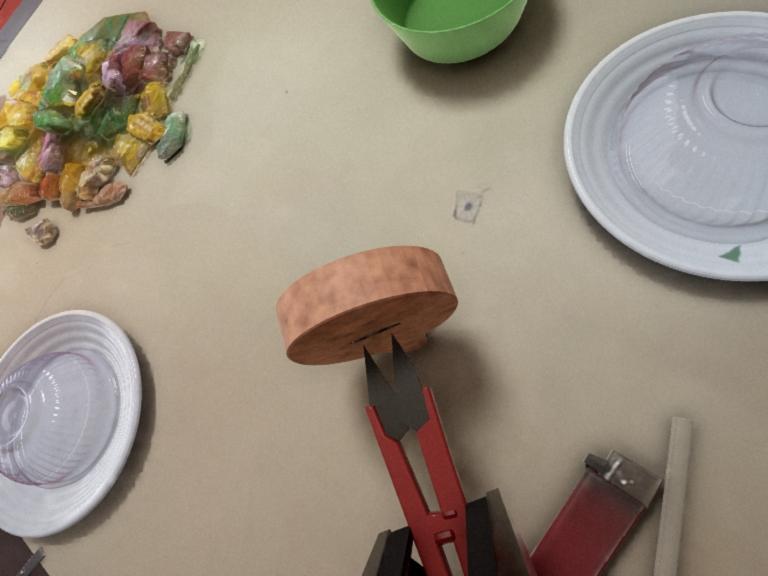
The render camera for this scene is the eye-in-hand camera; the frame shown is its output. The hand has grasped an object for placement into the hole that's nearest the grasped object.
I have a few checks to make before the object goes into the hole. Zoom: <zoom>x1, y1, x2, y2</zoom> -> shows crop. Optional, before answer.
<zoom>290, 290, 520, 520</zoom>
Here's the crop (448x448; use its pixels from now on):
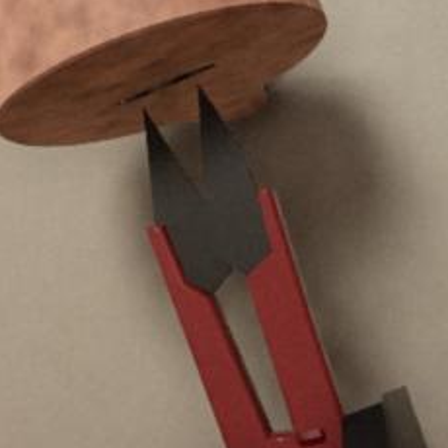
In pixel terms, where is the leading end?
[170, 94]
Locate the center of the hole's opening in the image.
[165, 84]
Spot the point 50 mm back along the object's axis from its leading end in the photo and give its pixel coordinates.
[260, 360]
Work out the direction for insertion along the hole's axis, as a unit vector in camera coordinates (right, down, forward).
[-0.30, -0.88, 0.36]
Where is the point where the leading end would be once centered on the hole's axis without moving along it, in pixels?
[170, 98]
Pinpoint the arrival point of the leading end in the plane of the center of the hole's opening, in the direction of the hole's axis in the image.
[165, 80]
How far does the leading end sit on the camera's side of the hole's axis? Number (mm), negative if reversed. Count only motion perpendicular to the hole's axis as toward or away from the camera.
2.6
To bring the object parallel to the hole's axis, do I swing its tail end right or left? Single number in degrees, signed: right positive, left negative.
-0.9
